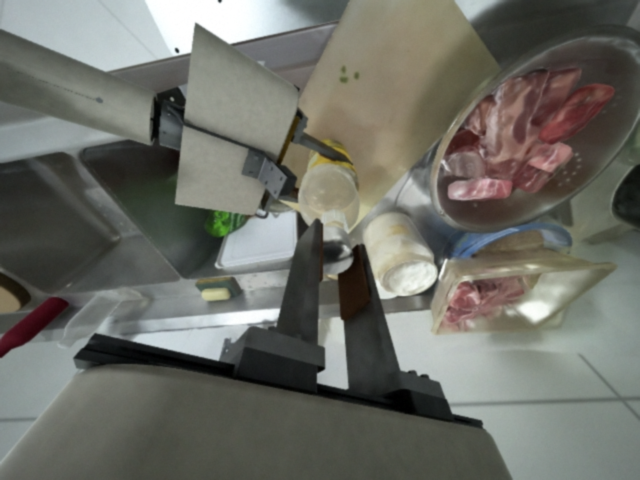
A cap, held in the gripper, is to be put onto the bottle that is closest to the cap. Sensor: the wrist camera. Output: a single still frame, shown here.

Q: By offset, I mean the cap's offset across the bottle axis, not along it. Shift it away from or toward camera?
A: Away
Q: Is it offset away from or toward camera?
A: Toward
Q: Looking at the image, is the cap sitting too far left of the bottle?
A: Yes
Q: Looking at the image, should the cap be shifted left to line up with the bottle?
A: No
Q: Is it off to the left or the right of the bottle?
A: left
